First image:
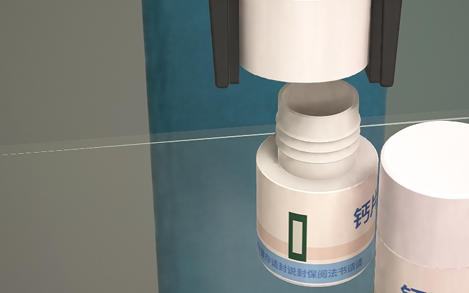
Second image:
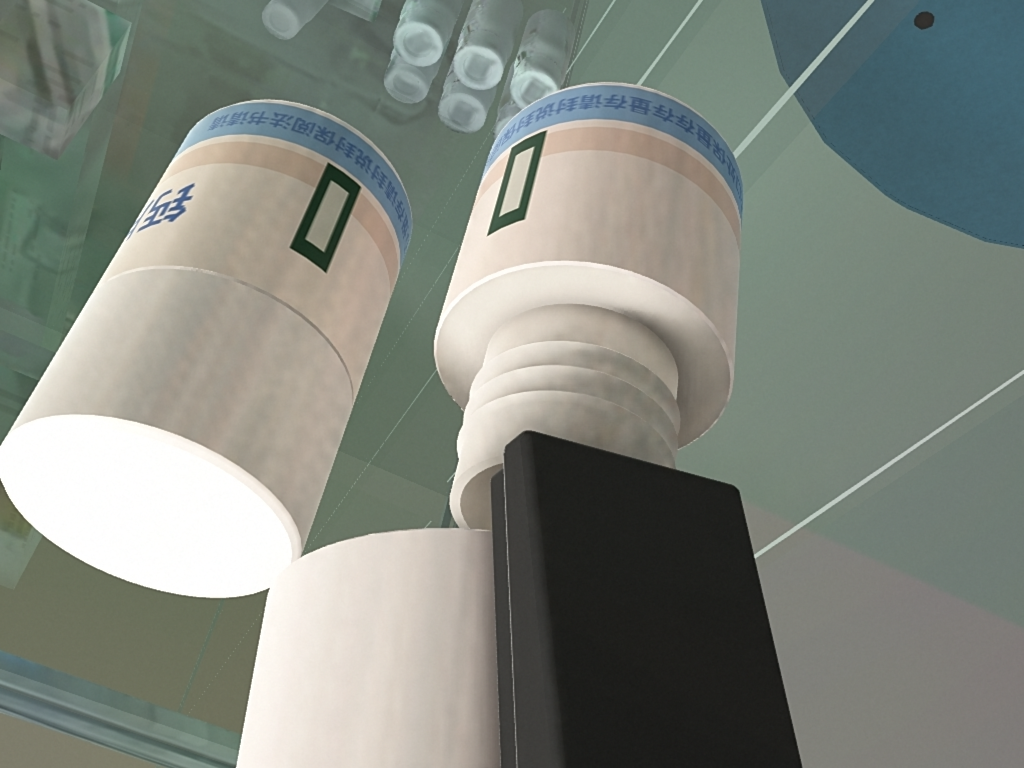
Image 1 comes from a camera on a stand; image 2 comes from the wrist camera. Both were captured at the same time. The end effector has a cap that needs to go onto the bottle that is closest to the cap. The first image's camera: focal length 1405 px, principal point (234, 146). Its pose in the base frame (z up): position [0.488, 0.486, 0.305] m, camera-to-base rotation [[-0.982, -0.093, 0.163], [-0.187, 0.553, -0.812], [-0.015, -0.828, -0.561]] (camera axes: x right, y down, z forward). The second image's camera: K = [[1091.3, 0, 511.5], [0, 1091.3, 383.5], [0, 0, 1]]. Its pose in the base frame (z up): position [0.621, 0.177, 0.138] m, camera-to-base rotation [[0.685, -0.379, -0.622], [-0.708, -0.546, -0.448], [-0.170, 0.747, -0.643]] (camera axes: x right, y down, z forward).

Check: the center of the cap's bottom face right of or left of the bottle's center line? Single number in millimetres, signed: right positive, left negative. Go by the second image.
-7
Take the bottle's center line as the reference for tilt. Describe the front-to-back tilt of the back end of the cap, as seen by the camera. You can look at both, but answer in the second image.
Leaning away from the camera
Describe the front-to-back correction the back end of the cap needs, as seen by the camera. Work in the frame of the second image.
Leaning toward the camera
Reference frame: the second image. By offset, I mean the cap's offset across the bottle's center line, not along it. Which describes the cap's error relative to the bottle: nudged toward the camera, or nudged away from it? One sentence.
It's nudged toward the camera.
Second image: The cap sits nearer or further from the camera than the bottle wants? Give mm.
Nearer, 10 mm.
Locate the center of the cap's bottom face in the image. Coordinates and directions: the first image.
(302, 58)
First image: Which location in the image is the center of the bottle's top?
(318, 96)
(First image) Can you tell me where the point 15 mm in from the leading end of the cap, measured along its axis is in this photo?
(303, 12)
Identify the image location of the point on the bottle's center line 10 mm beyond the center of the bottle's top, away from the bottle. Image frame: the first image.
(319, 69)
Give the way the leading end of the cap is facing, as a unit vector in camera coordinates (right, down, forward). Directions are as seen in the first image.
[0.00, 0.91, 0.42]
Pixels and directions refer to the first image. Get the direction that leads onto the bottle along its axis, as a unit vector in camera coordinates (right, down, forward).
[0.01, 0.83, 0.56]
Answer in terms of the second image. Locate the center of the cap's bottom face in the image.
(469, 619)
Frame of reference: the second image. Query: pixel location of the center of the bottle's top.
(555, 518)
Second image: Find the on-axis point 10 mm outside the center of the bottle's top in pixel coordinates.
(542, 590)
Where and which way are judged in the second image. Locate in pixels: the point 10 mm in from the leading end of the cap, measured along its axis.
(462, 717)
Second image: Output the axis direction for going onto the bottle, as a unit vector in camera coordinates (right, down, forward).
[0.17, -0.75, 0.64]
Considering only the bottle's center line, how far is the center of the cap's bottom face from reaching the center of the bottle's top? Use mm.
21 mm
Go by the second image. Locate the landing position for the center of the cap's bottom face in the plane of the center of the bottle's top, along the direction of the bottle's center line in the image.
(504, 457)
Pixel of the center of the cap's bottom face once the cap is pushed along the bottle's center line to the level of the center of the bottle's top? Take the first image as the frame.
(302, 115)
